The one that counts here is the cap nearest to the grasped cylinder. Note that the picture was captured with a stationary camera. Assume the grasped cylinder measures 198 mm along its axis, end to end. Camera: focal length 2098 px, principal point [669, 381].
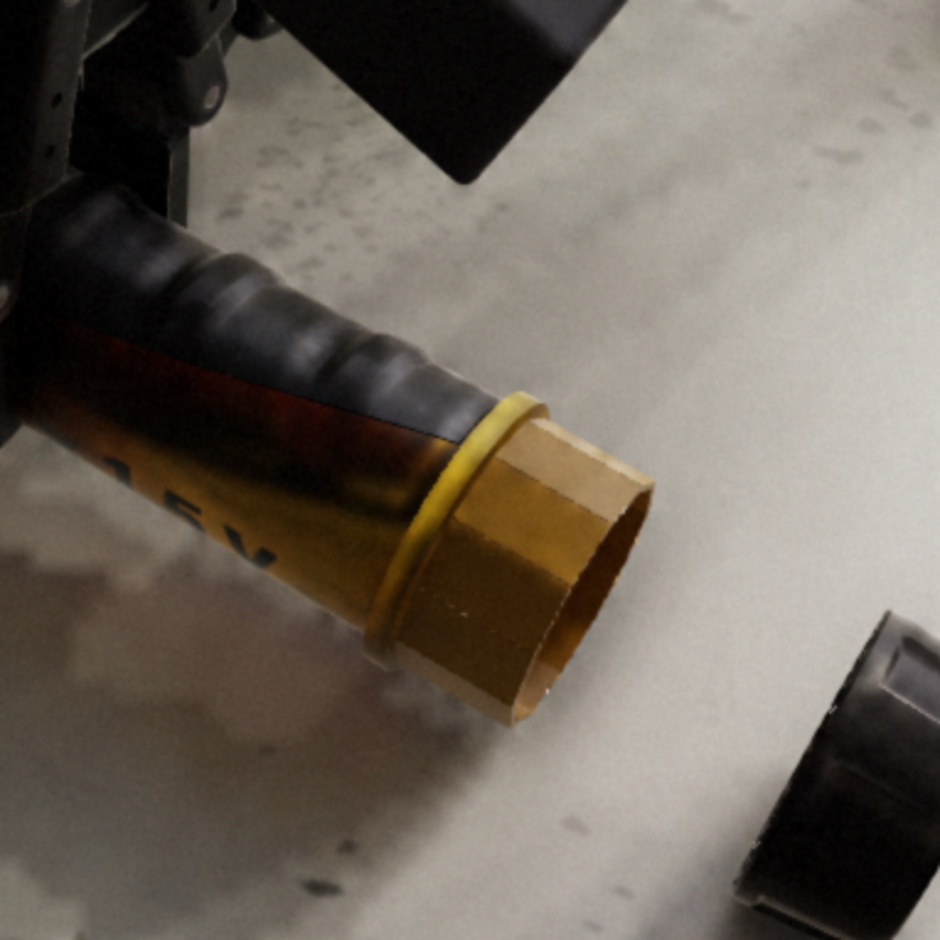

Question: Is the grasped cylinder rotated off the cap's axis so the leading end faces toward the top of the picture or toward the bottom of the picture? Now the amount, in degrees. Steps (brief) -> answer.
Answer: Leading end at [584, 604]
50 mm back along its center line: [324, 454]
If it were straight, that would be at [323, 453]
The difference has a component of 0.2 px toward the bottom of the picture
At about 6.1 px/mm, that's 0.2 / 6.1 = 0.0 mm
Its rear end leans asin(0.0 / 50) = 0° that way
=> 0°

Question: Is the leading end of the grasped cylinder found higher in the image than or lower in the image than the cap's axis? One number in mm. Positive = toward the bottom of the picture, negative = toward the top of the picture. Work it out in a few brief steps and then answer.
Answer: Leading end at [584, 604], cap at [809, 748]
Gap along the axis ≈ 42.7 mm
Pushed straight in, it lands at [815, 737]
Its miss has a component of 12.8 px toward the top of the picture
Scale that way ≈ 6.31 px/mm
Offset = 12.8 / 6.31 = 2.0 mm
=> -2.0

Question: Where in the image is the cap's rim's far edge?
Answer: [807, 747]

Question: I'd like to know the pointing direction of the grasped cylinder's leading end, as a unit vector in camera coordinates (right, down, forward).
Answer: [0.86, 0.48, -0.15]

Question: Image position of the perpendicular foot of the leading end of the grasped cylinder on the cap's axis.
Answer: [579, 616]

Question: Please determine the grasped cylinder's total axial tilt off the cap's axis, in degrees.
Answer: 1
